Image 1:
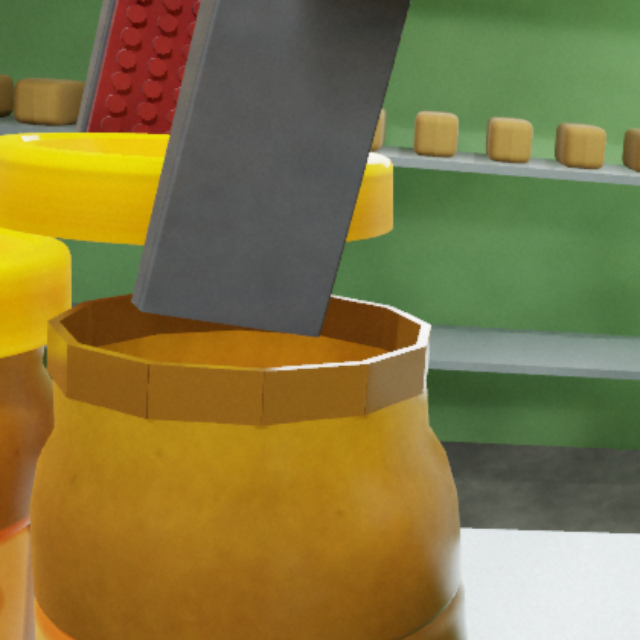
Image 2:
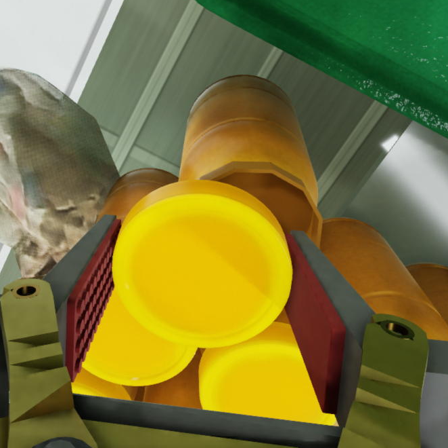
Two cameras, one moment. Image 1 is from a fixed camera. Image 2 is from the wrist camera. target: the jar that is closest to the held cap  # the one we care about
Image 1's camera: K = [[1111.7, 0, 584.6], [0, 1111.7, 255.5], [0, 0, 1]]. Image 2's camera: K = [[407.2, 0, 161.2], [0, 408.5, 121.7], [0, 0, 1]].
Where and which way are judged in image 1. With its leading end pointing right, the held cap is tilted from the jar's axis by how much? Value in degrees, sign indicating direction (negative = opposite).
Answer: +1

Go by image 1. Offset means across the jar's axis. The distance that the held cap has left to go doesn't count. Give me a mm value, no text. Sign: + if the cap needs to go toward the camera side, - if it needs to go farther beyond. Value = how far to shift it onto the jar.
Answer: 16

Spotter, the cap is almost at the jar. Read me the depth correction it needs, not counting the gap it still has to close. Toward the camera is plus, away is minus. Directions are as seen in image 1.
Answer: +16 mm

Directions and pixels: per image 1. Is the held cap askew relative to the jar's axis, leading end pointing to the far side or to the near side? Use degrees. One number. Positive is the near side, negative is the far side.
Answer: 0
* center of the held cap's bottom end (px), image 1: (198, 217)
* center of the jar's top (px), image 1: (250, 322)
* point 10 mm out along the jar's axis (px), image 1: (253, 254)
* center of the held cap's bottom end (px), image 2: (200, 257)
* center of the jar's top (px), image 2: (249, 232)
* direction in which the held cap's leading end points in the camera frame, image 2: [0.11, -0.30, 0.95]
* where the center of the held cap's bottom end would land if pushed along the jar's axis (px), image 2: (200, 237)
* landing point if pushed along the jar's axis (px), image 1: (195, 298)
